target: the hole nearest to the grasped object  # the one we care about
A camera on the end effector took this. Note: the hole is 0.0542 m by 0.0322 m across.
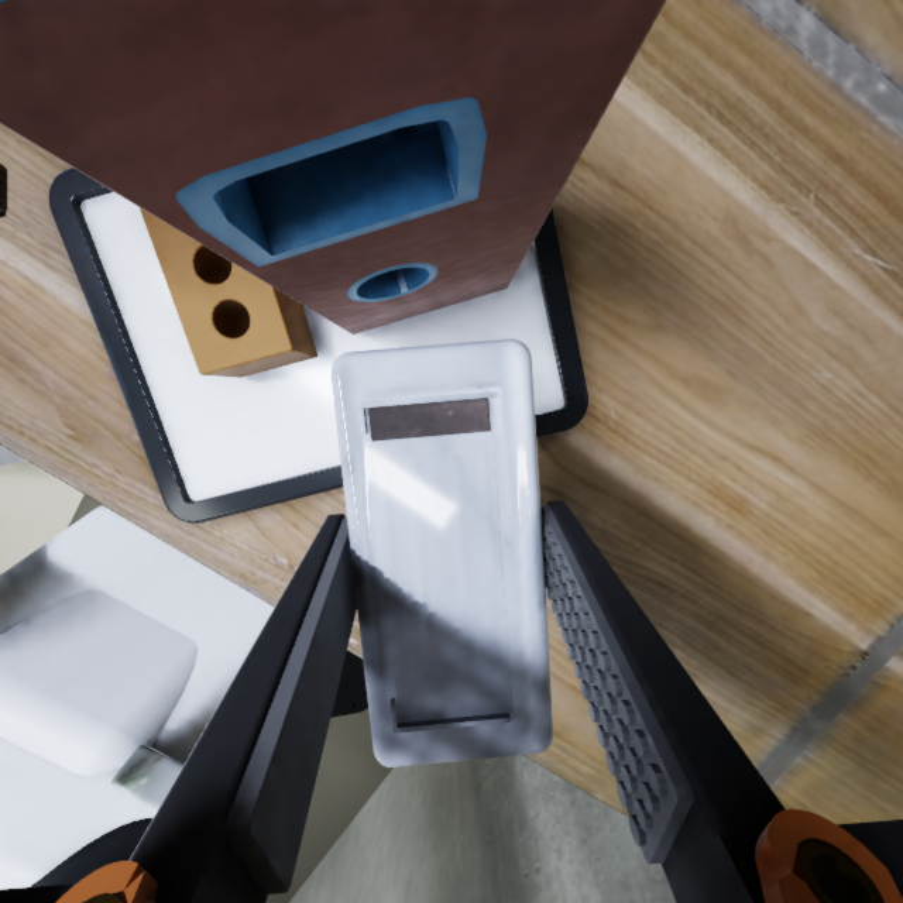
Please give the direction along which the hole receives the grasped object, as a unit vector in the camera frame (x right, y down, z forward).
[-0.28, -0.95, -0.15]
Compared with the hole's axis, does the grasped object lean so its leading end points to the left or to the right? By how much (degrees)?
right, 11 degrees
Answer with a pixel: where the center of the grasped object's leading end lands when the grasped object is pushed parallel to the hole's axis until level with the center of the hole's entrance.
(389, 203)
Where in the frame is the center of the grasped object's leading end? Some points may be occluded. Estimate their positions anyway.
(430, 348)
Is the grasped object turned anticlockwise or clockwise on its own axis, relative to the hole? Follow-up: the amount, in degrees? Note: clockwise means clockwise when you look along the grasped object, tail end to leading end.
clockwise, 1 degree
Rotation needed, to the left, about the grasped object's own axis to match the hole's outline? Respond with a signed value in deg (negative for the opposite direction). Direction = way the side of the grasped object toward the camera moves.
+1
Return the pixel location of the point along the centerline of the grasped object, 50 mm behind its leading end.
(446, 526)
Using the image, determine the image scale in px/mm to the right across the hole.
4.3
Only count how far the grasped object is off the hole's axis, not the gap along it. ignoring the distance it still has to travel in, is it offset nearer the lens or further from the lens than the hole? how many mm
further from the lens, 7.6 mm
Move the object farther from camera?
No
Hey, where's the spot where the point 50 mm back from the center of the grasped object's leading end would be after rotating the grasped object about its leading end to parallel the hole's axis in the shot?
(478, 517)
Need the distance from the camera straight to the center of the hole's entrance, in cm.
10.7 cm
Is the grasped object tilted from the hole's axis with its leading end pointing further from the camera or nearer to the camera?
further
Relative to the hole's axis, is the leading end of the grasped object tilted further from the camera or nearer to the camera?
further
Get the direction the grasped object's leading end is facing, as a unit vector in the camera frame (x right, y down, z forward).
[-0.09, -0.99, -0.10]
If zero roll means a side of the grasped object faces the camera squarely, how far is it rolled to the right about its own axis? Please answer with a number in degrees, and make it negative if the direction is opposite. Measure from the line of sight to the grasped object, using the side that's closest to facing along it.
-1
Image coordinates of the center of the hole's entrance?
(347, 196)
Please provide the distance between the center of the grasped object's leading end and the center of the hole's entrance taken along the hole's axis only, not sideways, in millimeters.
37.5 mm
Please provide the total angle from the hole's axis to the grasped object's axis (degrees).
12 degrees
